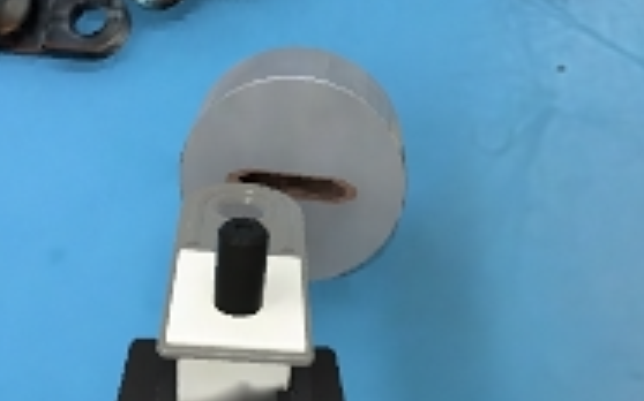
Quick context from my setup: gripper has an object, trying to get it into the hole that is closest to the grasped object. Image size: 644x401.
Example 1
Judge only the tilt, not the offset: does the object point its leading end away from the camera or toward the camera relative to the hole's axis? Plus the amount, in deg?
Toward, 1 degree
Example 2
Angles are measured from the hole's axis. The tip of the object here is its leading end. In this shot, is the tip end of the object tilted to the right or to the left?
It's tilted to the left.
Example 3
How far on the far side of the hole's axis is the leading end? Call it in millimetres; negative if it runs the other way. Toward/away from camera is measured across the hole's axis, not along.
-9.5
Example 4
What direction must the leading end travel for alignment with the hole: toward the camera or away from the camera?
Away
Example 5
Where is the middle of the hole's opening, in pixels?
[291, 186]
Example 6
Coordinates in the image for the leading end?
[242, 185]
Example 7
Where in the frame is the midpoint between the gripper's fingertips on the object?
[230, 392]
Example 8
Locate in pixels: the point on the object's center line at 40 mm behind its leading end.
[235, 354]
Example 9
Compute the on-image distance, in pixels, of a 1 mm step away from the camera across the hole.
5.2
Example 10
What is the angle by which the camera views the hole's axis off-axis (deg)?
25 degrees
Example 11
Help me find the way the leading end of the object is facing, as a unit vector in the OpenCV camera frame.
[0.00, -0.49, 0.87]
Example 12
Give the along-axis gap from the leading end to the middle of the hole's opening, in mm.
23.1 mm
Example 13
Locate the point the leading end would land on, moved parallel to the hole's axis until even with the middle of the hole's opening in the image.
[257, 127]
